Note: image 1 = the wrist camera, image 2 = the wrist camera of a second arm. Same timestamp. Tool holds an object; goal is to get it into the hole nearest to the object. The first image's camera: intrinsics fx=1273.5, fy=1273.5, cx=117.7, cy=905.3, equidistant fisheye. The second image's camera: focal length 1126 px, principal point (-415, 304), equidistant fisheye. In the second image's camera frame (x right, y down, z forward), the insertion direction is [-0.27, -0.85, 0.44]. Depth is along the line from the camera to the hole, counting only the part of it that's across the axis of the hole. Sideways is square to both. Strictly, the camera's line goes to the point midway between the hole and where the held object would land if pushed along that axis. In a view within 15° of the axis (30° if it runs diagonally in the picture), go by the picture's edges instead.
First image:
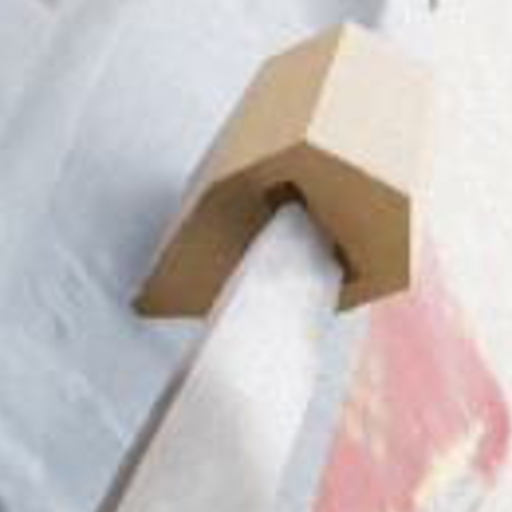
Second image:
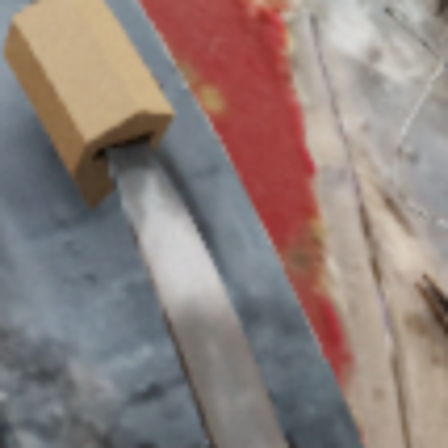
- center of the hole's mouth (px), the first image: (312, 235)
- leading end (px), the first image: (314, 238)
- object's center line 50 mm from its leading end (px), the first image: (236, 407)
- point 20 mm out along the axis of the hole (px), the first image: (289, 306)
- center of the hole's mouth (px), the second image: (123, 145)
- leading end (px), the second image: (126, 147)
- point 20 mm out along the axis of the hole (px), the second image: (155, 202)
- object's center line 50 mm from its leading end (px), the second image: (191, 297)
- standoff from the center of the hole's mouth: 0.0009 m
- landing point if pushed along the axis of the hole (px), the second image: (124, 144)
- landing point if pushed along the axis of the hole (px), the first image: (315, 235)

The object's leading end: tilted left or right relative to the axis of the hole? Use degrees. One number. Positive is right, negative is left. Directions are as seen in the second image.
5

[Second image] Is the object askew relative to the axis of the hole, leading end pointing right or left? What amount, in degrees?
right, 5°

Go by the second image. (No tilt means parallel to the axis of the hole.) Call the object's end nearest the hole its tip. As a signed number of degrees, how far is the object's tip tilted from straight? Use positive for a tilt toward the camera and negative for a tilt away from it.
-5°

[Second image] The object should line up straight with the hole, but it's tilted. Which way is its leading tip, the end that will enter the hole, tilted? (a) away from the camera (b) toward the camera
a

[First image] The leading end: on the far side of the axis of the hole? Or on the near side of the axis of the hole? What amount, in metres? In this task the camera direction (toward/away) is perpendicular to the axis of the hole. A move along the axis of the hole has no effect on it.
near side, 0.0002 m
